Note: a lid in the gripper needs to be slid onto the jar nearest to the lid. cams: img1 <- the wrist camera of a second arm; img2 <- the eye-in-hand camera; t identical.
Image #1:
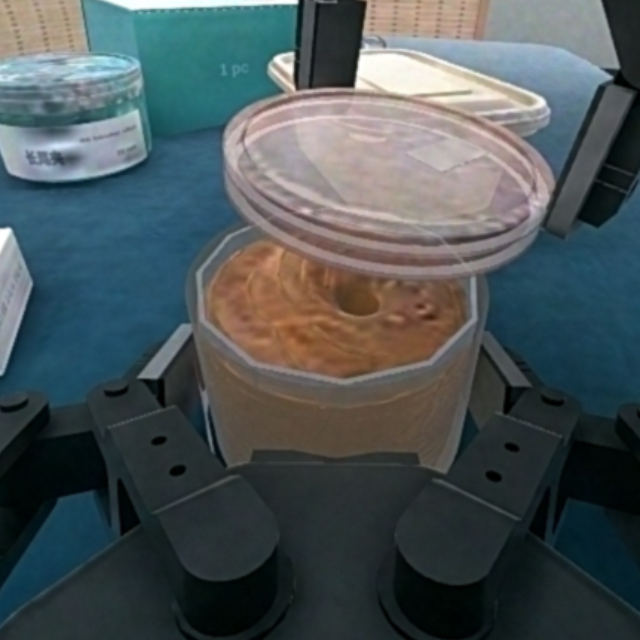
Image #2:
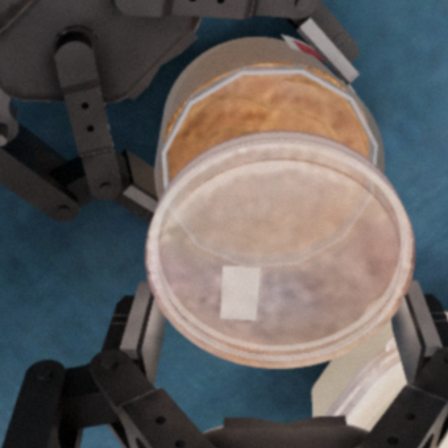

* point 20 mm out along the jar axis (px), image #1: [339, 211]
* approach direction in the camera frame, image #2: [-0.17, -0.34, 0.92]
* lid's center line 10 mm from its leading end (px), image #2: [280, 269]
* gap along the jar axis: 23.6 mm
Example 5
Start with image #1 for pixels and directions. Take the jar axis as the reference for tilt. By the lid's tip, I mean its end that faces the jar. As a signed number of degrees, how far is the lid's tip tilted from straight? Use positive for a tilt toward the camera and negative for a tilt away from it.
-4°
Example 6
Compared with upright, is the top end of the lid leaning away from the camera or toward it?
toward
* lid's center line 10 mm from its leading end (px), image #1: [388, 146]
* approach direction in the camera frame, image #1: [-0.03, 0.86, 0.52]
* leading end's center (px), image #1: [382, 179]
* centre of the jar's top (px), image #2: [271, 175]
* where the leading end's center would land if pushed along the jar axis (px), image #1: [376, 249]
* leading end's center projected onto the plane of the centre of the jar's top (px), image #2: [271, 218]
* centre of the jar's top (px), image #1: [337, 272]
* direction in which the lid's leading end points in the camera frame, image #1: [-0.11, 0.81, 0.57]
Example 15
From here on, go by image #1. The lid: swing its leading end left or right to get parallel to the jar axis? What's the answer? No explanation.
right
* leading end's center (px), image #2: [279, 252]
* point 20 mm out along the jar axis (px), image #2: [279, 201]
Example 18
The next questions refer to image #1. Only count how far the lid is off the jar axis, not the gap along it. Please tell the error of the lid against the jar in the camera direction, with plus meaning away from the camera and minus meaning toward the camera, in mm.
+13.4 mm
